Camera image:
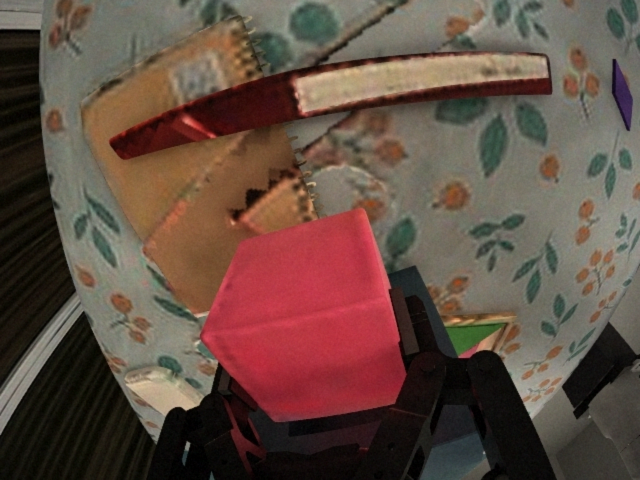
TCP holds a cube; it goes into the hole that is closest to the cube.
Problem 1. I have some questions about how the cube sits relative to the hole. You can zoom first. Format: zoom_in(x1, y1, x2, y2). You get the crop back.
zoom_in(240, 150, 570, 480)
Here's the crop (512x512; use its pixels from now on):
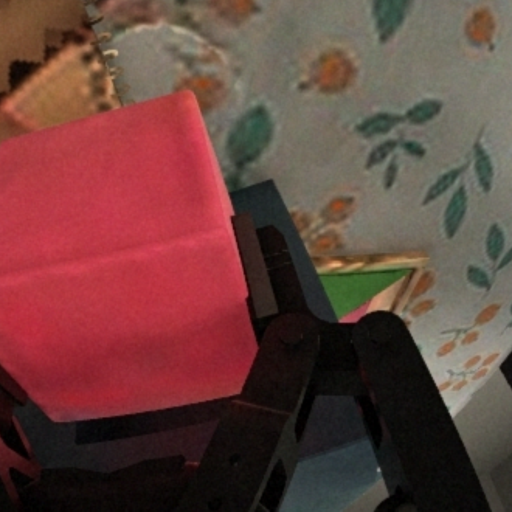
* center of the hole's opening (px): (162, 354)
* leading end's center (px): (157, 323)
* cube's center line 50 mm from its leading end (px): (111, 221)
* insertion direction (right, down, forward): [0.34, 0.83, 0.44]
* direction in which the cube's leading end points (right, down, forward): [0.31, 0.83, 0.47]
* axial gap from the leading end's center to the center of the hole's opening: 30.5 mm
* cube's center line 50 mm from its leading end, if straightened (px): (106, 220)
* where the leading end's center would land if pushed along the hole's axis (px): (180, 367)
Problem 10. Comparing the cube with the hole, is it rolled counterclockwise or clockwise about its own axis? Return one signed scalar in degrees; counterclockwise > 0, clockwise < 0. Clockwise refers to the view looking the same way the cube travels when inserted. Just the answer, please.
-2
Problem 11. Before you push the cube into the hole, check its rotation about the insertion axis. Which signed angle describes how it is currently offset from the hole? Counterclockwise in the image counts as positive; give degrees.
-2°
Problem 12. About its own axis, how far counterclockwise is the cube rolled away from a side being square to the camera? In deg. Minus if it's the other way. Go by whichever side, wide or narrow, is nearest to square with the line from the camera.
-17
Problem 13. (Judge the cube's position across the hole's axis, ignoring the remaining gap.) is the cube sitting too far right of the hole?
yes
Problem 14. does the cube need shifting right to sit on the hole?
no
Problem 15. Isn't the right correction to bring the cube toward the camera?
No
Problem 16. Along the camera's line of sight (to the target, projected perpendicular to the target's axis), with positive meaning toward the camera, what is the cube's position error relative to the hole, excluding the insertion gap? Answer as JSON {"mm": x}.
{"mm": 10.6}
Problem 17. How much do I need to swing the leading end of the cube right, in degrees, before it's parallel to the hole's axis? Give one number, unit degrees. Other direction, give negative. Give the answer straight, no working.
1
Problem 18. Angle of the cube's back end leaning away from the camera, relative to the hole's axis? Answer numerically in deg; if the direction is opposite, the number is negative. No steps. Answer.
-2
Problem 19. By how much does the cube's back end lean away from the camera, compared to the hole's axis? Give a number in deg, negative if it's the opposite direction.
-2
